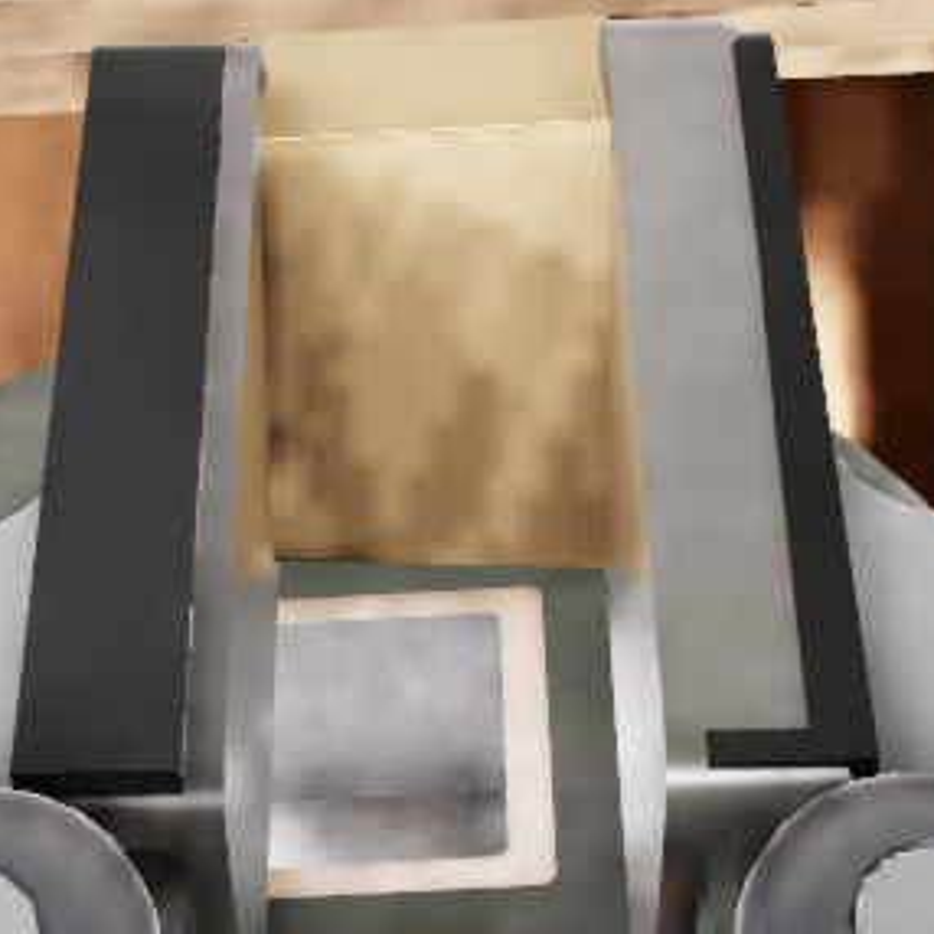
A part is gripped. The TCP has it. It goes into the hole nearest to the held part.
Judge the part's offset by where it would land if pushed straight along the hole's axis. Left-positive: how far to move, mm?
8 mm
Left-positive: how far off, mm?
-8 mm
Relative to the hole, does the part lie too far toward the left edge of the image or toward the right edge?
It lies too far toward the right edge.
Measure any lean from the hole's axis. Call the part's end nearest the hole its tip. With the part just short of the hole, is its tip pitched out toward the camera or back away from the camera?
Out toward the camera
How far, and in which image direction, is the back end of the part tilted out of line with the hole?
6° to the right
